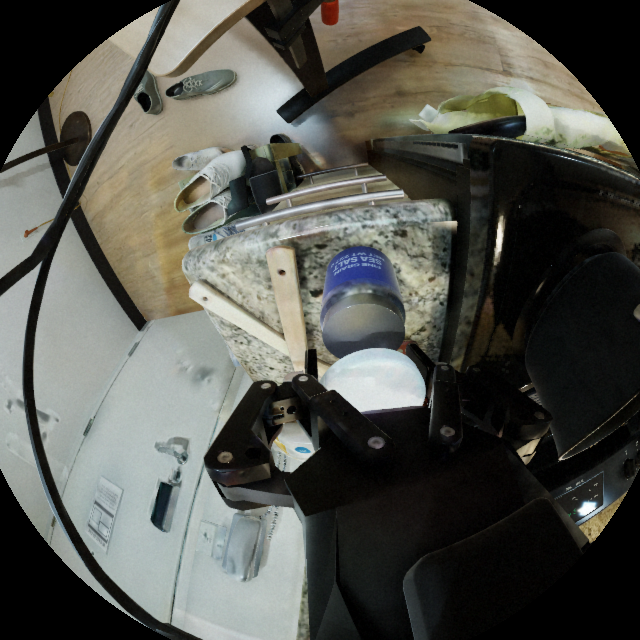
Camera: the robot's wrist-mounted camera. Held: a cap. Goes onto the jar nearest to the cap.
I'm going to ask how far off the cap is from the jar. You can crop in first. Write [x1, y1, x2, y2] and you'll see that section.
[230, 240, 460, 470]
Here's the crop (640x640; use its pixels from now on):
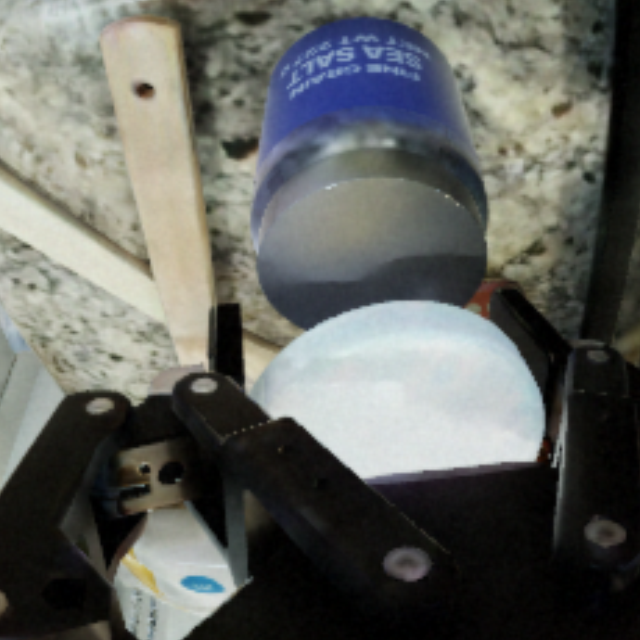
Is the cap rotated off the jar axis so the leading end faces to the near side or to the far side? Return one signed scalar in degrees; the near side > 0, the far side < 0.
-17
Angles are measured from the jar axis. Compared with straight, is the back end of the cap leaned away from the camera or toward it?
Toward the camera
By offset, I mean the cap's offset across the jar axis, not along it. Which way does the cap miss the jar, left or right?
right
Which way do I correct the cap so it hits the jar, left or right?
left
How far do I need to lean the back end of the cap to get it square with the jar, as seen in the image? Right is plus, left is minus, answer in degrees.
-9°
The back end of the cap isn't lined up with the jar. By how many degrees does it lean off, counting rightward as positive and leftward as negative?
+9°
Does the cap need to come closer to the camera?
Yes.
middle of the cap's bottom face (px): (388, 429)
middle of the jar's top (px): (373, 272)
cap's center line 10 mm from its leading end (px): (397, 459)
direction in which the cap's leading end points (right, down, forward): [-0.03, -0.40, 0.92]
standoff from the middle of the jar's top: 39.7 mm
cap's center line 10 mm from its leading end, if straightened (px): (390, 468)
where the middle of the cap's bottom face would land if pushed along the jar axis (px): (380, 296)
